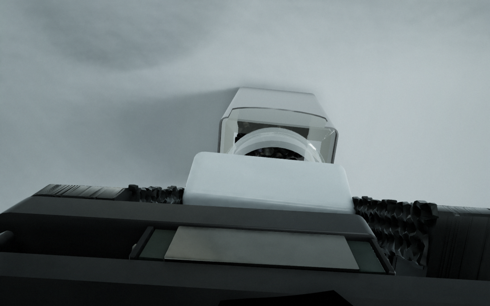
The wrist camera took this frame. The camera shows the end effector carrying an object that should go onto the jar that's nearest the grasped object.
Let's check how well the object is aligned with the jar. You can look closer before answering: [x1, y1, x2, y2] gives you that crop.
[110, 46, 370, 306]
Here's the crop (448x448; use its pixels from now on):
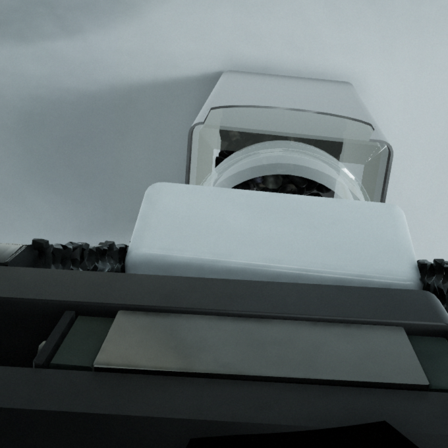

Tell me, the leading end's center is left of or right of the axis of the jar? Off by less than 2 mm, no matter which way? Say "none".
Left

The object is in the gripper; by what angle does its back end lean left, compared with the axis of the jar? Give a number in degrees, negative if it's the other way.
-1

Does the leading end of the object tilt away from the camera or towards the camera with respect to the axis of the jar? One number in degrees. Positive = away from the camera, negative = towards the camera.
-17

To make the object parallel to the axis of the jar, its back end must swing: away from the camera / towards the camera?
Towards

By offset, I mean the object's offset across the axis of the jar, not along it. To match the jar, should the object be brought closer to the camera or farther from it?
Closer

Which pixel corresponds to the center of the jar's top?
[279, 256]

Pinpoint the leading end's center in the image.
[263, 287]

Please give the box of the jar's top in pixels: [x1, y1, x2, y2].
[185, 165, 376, 338]

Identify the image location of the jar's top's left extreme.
[183, 252]

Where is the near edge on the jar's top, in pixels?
[283, 162]

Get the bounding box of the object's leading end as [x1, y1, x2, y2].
[144, 179, 409, 374]

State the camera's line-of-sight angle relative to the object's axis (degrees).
44

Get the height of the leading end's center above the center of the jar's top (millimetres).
12.1

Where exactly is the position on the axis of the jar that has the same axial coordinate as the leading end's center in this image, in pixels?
[279, 276]

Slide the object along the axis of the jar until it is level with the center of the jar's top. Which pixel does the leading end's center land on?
[264, 266]

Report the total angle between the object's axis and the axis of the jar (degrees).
17
